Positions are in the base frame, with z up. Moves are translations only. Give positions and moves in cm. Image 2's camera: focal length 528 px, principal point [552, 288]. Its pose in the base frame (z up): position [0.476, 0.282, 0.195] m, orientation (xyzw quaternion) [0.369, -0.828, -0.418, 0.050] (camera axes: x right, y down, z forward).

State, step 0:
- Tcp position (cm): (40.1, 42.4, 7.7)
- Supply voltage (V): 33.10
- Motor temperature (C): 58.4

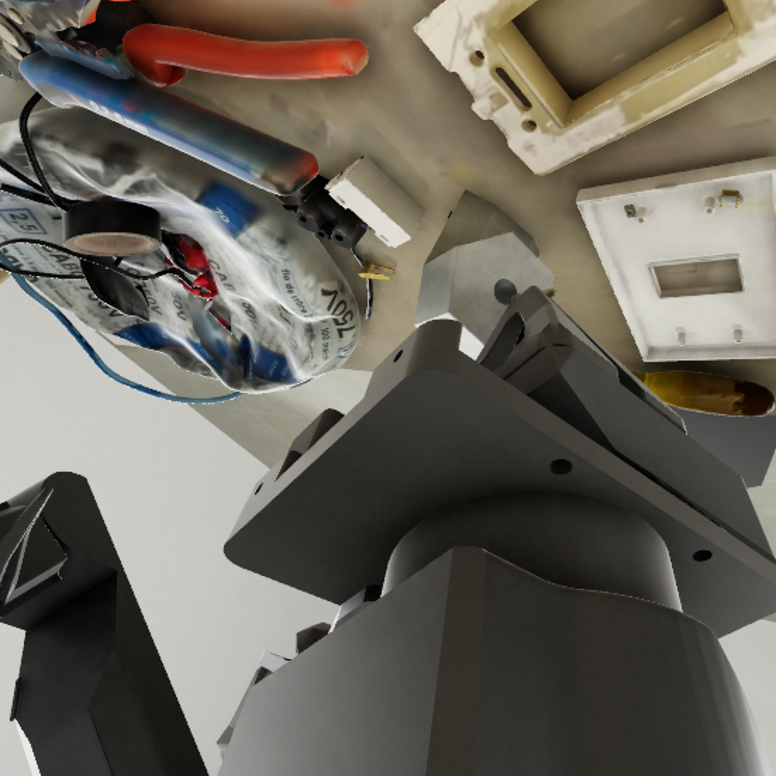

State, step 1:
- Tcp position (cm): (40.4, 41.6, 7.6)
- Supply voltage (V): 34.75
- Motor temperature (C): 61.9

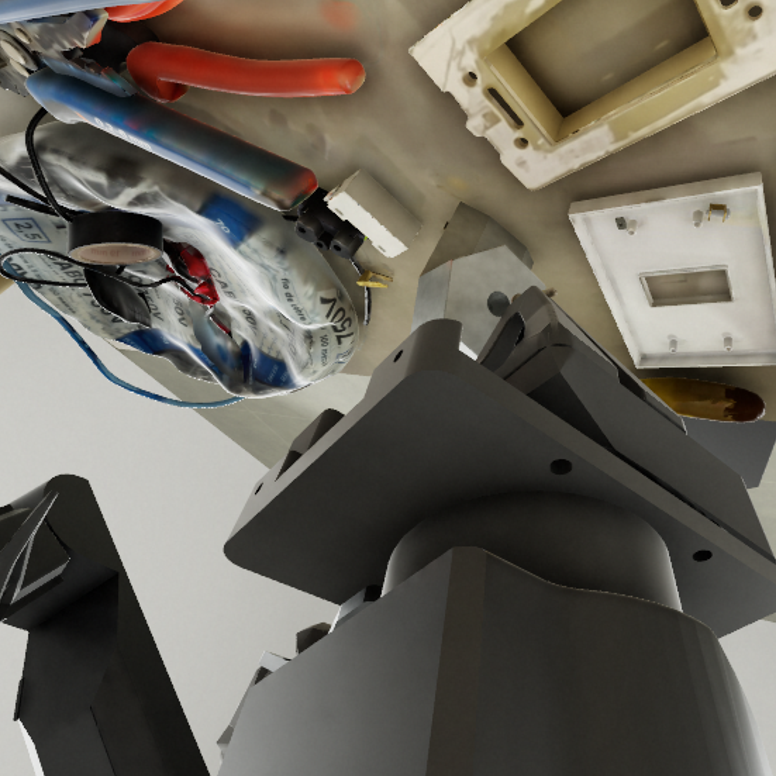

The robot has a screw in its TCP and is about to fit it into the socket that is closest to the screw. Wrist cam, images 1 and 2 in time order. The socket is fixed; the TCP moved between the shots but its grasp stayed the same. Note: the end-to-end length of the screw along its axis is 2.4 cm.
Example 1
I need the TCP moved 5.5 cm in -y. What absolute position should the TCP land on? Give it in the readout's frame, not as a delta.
(40.4, 36.1, 7.6)
